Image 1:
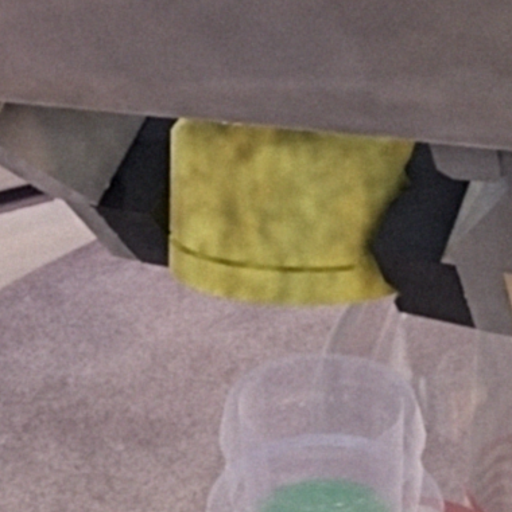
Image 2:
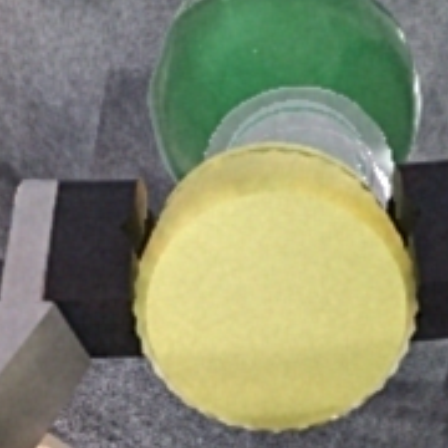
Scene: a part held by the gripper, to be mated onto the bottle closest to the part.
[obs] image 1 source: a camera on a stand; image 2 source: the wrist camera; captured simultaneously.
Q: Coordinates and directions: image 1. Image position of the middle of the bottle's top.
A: (319, 400)
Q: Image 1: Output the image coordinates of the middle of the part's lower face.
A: (290, 267)
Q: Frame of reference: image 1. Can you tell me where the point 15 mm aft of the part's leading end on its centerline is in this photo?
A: (295, 149)
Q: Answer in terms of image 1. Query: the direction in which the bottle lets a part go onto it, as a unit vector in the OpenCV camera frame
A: [0.07, 0.89, 0.46]
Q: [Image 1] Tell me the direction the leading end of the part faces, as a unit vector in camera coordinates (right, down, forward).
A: [-0.02, 0.95, 0.32]
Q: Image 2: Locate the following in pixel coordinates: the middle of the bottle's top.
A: (304, 223)
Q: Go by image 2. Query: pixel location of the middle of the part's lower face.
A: (273, 261)
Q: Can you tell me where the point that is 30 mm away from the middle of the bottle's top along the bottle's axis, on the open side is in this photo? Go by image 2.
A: (322, 332)
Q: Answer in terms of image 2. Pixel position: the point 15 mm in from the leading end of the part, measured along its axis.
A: (275, 303)
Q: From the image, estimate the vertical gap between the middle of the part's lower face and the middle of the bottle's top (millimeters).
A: 17.2 mm
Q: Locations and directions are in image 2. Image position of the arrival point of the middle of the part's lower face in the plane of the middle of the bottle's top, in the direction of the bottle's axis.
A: (269, 207)
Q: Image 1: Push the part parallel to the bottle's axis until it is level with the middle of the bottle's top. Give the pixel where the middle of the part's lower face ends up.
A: (296, 381)
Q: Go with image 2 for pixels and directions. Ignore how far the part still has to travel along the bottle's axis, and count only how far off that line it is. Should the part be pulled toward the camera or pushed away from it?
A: pushed
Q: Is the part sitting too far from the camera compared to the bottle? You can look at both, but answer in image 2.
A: No
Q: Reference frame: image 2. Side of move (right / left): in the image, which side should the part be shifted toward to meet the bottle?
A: Right
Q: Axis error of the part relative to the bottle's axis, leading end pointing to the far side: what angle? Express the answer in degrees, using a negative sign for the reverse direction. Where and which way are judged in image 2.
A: +9.9
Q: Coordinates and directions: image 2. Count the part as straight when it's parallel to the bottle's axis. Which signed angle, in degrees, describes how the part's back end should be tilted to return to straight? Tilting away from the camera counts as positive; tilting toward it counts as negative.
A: +9.9°
